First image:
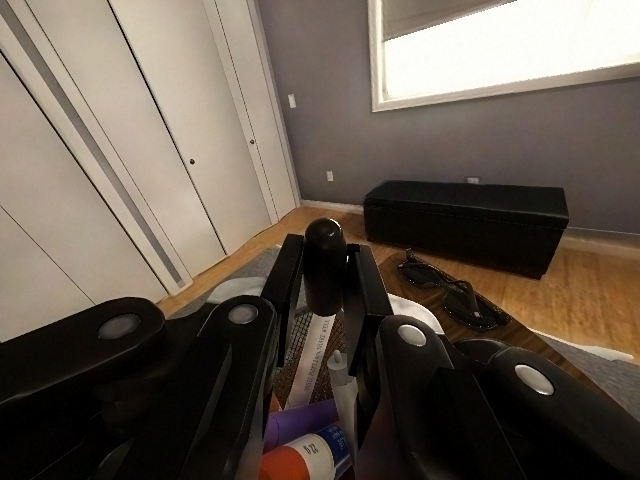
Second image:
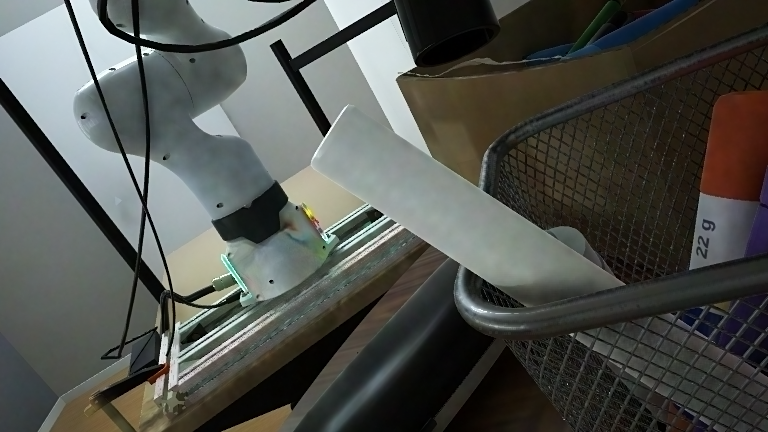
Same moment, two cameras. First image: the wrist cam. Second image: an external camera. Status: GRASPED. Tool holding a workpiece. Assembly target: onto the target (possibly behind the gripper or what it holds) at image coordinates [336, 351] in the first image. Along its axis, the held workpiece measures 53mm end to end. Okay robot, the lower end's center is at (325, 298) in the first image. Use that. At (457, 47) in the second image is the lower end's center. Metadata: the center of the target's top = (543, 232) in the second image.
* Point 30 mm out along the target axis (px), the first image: (326, 317)
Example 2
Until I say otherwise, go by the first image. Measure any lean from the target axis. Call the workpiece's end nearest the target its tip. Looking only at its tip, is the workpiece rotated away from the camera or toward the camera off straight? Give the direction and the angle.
Away from the camera, 24°
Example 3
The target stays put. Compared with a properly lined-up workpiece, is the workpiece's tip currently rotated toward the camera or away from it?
The tip is rotated 24° away from the camera.
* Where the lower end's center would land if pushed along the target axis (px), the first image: (340, 354)
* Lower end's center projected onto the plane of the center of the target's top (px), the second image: (536, 227)
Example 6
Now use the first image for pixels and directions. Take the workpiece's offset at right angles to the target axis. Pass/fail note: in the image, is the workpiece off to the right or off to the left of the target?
Off to the right
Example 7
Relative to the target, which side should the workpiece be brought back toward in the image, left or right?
Left
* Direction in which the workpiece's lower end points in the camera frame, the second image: [0.33, 0.94, -0.04]
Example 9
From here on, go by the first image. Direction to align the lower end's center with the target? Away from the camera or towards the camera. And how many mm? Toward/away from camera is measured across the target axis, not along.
2.6 mm away
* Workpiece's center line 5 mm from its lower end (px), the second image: (449, 25)
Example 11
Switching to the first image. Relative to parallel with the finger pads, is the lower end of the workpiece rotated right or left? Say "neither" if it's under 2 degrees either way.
Right
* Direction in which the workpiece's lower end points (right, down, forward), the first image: [0.02, 0.61, 0.79]
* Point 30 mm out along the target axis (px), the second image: (492, 116)
